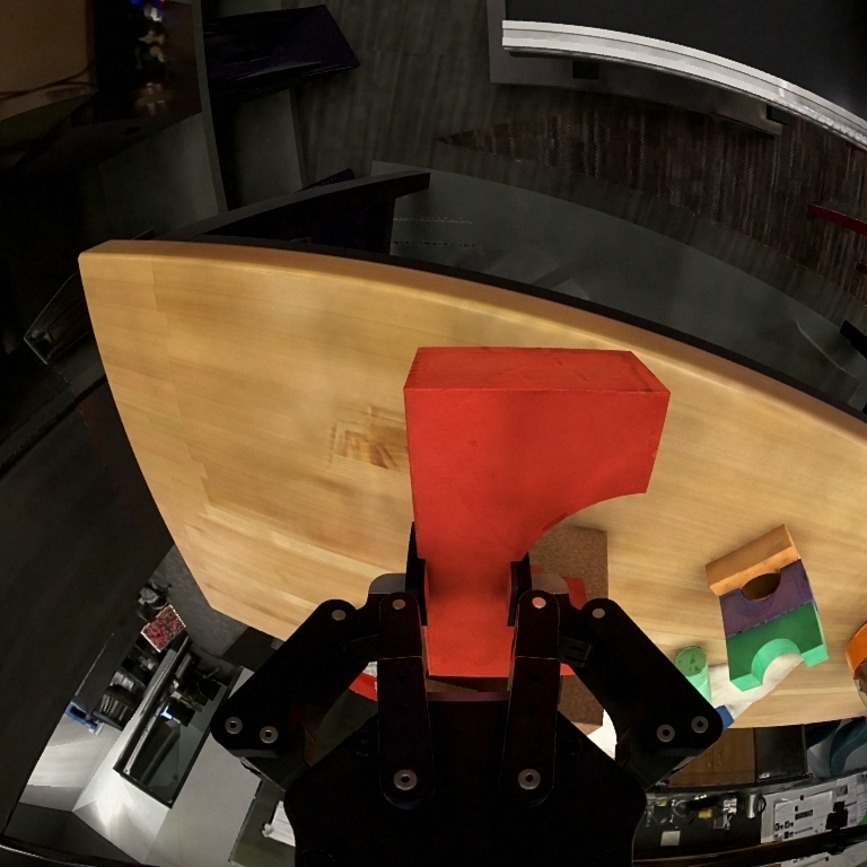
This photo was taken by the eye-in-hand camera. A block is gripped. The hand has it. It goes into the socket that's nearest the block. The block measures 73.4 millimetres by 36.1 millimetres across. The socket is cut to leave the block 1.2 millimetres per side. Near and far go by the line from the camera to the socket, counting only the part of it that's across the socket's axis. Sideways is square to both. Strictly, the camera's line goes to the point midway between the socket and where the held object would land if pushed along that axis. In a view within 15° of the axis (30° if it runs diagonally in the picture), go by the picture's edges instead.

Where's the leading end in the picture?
(503, 647)
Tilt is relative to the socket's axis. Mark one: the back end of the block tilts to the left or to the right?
left
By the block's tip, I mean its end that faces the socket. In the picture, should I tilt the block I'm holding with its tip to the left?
Yes
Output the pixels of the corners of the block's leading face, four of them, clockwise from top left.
(434, 618), (569, 617), (578, 674), (428, 675)
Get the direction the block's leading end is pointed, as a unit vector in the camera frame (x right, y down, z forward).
[0.04, 0.87, 0.49]
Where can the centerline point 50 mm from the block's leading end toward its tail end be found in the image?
(513, 586)
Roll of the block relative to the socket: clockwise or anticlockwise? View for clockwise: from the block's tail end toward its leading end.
Anticlockwise
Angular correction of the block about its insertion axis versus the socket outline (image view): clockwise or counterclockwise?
clockwise
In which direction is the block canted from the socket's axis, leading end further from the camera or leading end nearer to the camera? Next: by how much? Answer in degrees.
Nearer, 6°
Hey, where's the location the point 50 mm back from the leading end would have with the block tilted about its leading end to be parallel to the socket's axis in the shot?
(524, 600)
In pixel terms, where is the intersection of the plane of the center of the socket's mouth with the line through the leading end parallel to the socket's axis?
(497, 661)
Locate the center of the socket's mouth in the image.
(497, 661)
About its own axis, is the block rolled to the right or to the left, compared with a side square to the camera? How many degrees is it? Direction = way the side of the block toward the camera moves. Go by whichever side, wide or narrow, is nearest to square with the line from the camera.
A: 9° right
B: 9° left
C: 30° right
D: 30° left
A
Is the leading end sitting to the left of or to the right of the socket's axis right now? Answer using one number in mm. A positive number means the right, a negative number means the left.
0.0
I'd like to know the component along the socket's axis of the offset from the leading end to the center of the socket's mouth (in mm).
19.9 mm
